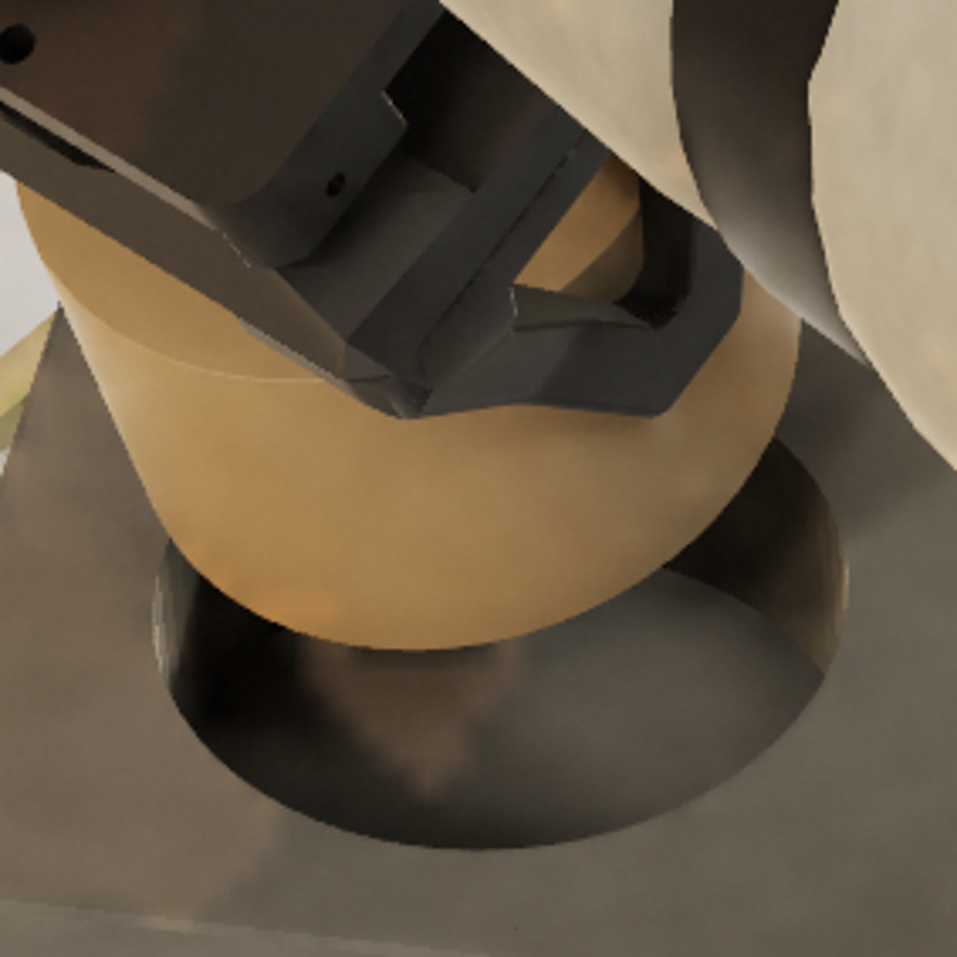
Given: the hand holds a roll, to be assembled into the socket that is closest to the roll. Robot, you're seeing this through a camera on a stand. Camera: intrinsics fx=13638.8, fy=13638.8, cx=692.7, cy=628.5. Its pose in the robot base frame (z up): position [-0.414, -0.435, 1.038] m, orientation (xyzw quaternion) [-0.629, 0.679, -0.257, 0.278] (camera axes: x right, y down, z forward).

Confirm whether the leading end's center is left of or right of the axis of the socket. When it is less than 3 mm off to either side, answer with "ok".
ok

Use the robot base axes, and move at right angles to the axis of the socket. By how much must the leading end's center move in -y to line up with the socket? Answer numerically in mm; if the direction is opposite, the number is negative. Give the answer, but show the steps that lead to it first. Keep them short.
Move right ≈ 1.2 mm, along [0.02, -1.00, 0.00]
Move away from the camera ≈ -19.3 mm, along [1.00, 0.02, 0.00]
y: 1.2 × -1.0 + -19.3 × 0.02 = -1.6 mm
Answer: 1.6

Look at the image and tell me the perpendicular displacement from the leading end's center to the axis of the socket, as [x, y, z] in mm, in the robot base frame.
[-19.2, -1.6, 0.0]

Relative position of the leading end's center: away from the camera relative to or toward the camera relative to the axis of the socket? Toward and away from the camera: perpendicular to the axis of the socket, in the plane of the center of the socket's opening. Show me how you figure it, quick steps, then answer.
Leading end at (467, 368), socket at (500, 597)
Gap along the axis ≈ 13.2 mm
Pushed straight in, it lands at (475, 462)
Its miss has a component of 136.4 px away from the camera
Scale that way ≈ 7.08 px/mm
Offset = 136.4 / 7.08 = 19.3 mm
Answer: away

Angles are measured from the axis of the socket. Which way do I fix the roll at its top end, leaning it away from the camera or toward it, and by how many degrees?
Away from the camera, 9°

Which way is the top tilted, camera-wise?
Toward the camera.

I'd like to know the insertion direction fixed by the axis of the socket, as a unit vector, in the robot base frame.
[0.00, 0.00, -1.00]

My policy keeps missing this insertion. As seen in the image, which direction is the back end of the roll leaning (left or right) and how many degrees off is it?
Left, 10 degrees

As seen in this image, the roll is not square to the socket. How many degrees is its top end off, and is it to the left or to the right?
10 degrees, to the left

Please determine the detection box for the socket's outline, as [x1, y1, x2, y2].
[152, 353, 848, 849]

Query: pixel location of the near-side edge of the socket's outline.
(523, 848)

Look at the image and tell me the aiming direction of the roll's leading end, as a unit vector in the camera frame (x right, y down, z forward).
[0.22, 0.55, 0.81]

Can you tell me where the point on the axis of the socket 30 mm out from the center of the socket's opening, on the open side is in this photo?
(480, 382)

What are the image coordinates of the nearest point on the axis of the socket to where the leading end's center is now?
(491, 503)
